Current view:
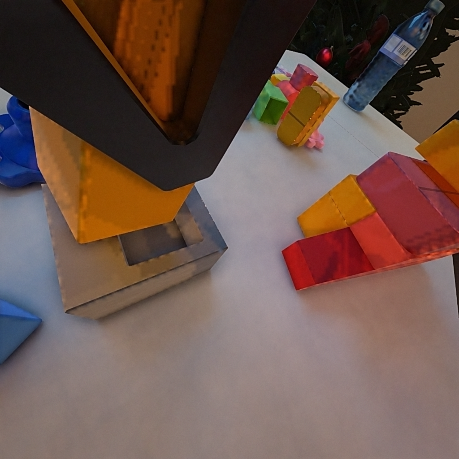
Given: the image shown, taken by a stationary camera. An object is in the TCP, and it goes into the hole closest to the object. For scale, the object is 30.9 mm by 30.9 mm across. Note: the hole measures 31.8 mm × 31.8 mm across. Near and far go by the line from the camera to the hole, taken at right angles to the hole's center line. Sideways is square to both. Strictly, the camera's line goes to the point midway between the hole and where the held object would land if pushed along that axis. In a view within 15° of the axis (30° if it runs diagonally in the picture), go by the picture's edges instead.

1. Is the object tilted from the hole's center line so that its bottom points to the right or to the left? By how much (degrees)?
17° left

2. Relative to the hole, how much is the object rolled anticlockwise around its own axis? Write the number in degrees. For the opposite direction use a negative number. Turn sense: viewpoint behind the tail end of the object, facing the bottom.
10

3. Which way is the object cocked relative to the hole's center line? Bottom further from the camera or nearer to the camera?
Nearer

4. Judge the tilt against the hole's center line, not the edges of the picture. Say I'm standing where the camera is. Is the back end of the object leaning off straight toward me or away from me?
Away

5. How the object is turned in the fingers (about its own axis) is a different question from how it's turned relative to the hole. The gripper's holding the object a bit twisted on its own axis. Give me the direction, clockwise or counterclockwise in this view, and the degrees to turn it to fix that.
Clockwise, 10°

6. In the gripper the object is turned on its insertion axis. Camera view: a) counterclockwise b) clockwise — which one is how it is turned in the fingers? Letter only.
a
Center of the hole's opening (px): (157, 221)
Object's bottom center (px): (114, 196)
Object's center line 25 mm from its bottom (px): (129, 134)
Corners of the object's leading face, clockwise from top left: (36, 164), (137, 166), (173, 221), (78, 245)
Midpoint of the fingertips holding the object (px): (164, 136)
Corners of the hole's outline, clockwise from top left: (105, 199), (178, 188), (204, 240), (127, 267)
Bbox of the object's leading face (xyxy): [36, 164, 173, 245]
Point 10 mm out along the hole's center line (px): (157, 207)

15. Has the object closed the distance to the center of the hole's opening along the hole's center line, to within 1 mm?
No
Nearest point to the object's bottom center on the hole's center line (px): (157, 203)
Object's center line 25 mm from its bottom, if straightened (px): (94, 130)
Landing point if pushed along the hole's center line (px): (120, 216)
